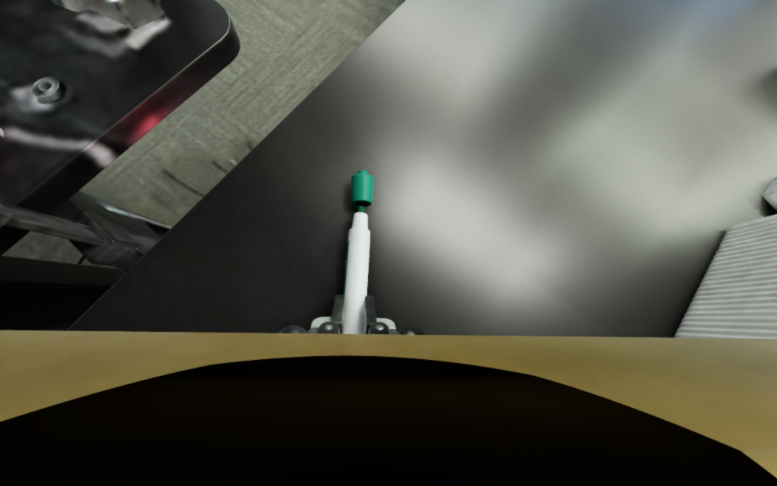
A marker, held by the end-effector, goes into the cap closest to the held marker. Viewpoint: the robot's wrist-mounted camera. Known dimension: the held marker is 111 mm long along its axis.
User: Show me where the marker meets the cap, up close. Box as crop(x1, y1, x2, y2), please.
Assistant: crop(310, 170, 410, 270)
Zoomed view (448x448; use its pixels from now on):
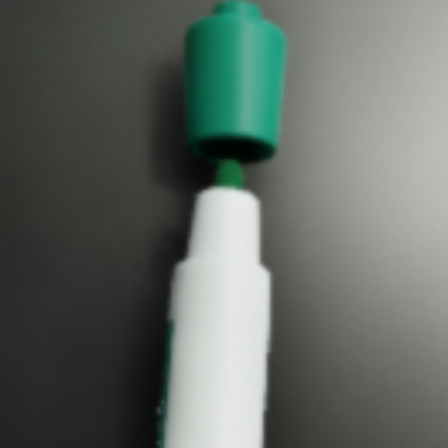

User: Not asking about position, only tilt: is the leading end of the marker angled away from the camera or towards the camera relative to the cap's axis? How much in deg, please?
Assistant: away, 1 degree

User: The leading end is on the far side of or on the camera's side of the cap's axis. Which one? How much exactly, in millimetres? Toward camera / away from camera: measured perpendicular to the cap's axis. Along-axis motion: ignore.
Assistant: camera's side, 0.2 mm

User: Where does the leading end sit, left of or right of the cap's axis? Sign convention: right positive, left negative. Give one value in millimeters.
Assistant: -0.2

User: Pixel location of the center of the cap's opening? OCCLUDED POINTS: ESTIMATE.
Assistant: (231, 150)

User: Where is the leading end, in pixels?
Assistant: (230, 161)

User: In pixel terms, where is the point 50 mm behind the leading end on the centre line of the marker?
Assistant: (210, 430)

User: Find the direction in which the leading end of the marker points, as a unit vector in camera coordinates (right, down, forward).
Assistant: [0.04, -0.97, 0.23]

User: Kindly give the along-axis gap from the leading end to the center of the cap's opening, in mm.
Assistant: 2.3 mm

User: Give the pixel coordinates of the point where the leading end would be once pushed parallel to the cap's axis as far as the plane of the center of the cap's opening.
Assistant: (230, 150)
